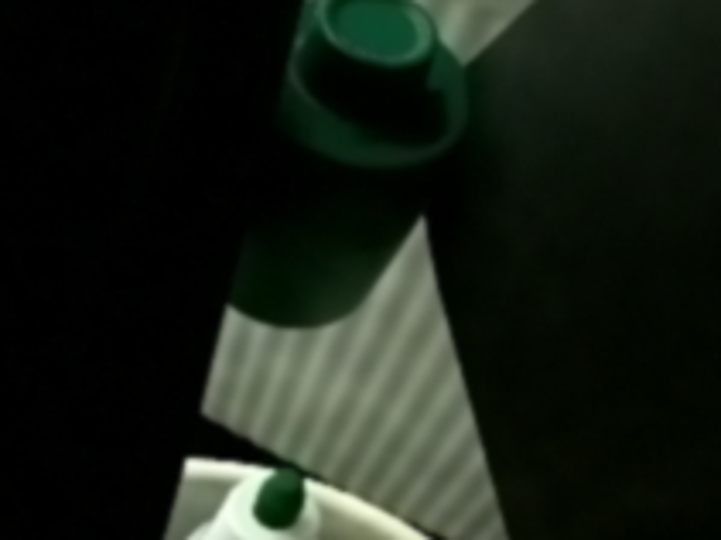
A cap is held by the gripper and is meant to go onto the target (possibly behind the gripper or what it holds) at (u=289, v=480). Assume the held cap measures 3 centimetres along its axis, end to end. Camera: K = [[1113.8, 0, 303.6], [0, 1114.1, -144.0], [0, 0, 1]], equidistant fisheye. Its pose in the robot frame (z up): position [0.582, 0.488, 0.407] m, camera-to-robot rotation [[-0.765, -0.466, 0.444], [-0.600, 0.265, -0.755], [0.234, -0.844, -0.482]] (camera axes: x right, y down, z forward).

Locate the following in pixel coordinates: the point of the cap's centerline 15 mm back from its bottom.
(325, 150)
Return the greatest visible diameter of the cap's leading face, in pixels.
185
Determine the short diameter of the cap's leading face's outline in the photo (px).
143
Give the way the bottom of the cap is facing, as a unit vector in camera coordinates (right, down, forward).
[-0.23, 0.82, 0.53]
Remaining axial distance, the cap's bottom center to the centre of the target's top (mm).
30.1 mm
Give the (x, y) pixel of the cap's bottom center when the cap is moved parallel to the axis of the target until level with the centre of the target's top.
(224, 418)
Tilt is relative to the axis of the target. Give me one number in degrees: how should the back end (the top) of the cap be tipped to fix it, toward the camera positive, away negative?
-3°
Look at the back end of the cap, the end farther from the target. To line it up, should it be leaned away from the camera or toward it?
Away
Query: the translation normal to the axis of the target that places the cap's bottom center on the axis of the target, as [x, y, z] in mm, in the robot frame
[-10.1, 1.0, 0.0]
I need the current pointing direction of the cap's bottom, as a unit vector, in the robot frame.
[0.03, -0.04, -1.00]
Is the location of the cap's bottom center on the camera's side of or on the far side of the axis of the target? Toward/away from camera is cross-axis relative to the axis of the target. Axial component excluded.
far side
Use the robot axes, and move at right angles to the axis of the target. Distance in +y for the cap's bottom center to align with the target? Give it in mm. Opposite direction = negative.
1.0
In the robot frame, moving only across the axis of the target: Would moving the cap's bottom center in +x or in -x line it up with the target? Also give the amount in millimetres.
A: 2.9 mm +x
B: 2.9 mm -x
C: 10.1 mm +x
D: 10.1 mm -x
D
